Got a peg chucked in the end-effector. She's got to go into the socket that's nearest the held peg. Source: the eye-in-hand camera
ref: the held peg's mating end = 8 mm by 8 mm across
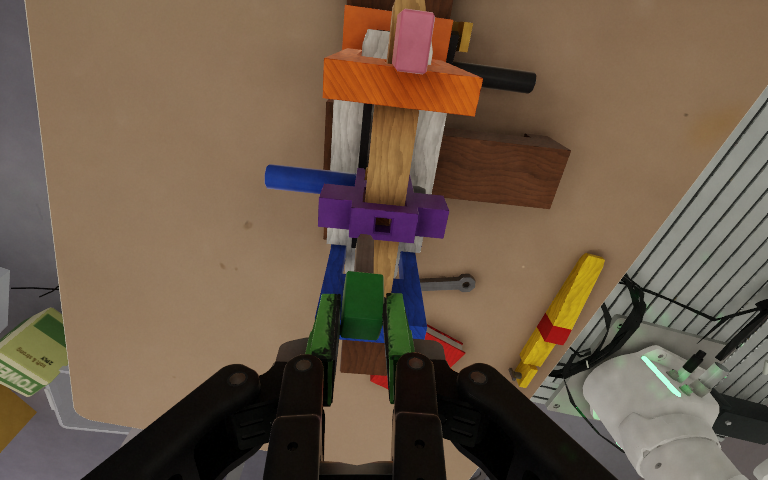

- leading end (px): [364, 237]
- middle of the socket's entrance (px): [383, 226]
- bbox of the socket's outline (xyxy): [373, 217, 392, 234]
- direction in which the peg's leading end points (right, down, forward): [-0.01, -0.70, 0.72]
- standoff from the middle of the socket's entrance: 18.8 mm
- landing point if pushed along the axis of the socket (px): [366, 220]
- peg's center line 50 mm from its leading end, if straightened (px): [360, 302]

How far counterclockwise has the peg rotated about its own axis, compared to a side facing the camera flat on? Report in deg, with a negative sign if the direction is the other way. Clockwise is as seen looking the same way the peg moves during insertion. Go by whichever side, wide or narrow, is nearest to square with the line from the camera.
-6

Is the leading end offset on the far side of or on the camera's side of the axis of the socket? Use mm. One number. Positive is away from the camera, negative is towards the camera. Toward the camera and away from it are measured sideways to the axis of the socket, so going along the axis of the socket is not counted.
-2.8

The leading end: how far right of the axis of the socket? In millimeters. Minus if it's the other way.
-9.2

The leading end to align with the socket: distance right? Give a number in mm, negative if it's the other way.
9.2

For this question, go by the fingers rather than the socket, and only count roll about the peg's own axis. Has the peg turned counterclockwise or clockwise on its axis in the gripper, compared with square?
clockwise

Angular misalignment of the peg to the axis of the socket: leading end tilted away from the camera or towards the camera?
towards
